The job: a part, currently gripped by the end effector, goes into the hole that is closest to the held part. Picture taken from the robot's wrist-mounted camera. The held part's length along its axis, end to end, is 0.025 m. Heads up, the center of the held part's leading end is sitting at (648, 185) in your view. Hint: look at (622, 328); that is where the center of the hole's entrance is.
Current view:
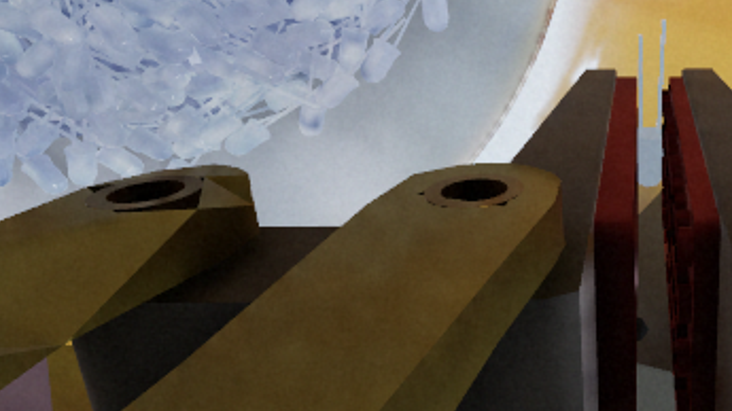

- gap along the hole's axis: 0.0295 m
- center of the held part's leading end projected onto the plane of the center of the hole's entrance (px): (644, 345)
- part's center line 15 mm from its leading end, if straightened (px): (649, 90)

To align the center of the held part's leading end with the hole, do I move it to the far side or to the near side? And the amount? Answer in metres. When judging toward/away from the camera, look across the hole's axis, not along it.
0.0048 m to the far side

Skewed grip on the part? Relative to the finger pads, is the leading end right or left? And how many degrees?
1.7 degrees left

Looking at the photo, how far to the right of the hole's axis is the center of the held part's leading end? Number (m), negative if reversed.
0.0039

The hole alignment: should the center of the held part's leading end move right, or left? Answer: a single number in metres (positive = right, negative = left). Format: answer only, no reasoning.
-0.0039
